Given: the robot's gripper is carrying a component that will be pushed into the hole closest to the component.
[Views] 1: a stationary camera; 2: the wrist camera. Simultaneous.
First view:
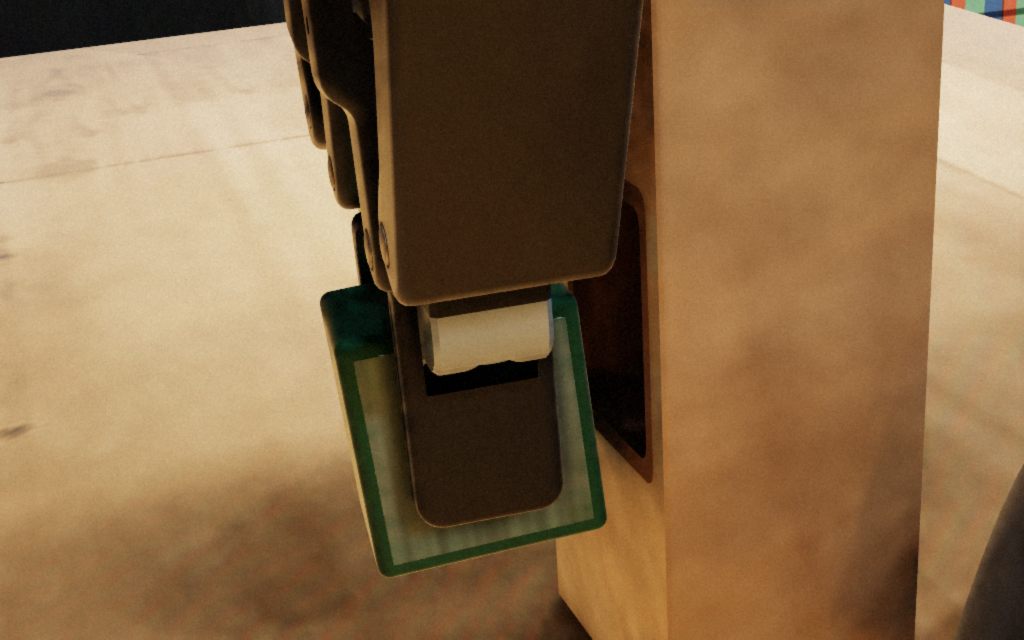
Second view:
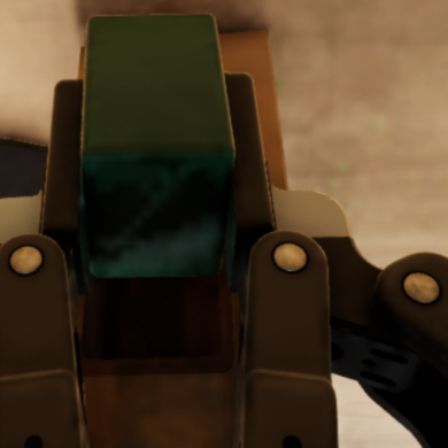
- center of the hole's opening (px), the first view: (606, 309)
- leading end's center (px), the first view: (574, 384)
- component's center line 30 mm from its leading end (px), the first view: (386, 426)
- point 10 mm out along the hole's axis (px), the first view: (545, 321)
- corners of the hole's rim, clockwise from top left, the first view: (566, 161), (638, 210), (646, 463), (578, 393)
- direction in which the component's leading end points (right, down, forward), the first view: [0.97, -0.21, 0.14]
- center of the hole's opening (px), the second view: (151, 265)
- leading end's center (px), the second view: (152, 202)
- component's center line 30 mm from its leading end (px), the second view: (154, 99)
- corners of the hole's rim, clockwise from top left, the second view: (92, 190), (213, 183), (222, 355), (80, 359)
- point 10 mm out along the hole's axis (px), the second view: (145, 239)
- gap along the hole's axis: 5.5 mm
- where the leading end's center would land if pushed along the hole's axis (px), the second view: (155, 217)
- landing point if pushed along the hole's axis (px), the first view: (606, 377)

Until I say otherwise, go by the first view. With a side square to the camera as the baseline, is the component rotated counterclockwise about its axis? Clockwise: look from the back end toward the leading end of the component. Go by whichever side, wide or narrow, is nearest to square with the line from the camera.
no

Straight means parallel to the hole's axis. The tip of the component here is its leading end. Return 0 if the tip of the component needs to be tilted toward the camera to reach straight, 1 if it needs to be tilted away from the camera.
1

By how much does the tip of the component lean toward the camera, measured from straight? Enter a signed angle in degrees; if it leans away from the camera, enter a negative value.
9°

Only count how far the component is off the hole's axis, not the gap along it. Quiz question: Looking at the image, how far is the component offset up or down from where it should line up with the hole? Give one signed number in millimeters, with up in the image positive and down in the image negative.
-10.4 mm

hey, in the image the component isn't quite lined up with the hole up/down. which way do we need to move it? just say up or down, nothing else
up

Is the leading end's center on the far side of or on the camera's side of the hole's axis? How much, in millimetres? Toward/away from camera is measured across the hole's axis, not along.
far side, 5.9 mm

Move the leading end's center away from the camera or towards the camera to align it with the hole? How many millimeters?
towards, 5.9 mm

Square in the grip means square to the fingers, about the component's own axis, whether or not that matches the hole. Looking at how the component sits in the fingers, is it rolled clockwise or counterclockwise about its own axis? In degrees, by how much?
counterclockwise, 1°

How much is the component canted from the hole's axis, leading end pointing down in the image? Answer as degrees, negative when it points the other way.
-1

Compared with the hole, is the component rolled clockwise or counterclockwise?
counterclockwise

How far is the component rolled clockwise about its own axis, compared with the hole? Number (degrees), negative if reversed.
-3

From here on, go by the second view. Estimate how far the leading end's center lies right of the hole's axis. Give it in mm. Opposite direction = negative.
3.2

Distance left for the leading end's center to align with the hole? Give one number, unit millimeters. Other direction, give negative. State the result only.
3.2
